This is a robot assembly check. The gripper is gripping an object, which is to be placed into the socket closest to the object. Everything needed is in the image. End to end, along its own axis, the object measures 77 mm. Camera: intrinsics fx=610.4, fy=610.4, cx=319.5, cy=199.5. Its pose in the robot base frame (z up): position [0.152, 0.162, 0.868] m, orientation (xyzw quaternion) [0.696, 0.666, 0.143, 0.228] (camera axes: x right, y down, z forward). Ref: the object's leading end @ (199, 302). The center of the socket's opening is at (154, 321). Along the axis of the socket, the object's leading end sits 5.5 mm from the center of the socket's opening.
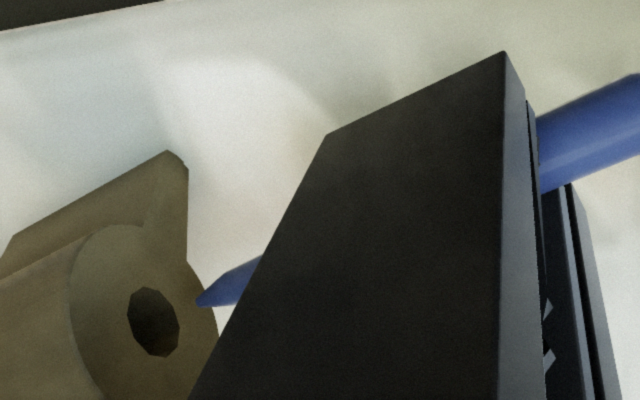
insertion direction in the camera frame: [-0.85, 0.40, 0.34]
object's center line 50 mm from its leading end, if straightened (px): (468, 185)

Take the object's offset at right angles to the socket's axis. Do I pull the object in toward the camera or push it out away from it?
Pull it in toward the camera, 6.0 mm.

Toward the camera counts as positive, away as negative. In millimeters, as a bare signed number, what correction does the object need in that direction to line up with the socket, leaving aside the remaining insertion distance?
6.0

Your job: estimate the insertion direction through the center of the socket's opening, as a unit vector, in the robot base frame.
[0.45, -0.89, 0.00]

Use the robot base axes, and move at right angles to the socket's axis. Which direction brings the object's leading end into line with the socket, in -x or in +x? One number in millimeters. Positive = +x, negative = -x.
-2.6

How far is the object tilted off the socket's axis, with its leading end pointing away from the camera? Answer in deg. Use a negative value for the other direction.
+4

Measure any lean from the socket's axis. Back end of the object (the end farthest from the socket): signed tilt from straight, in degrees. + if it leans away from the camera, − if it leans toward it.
-4°

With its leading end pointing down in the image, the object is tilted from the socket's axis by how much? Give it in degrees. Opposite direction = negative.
0

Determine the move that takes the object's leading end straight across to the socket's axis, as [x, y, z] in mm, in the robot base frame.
[-2.6, -1.3, 5.2]
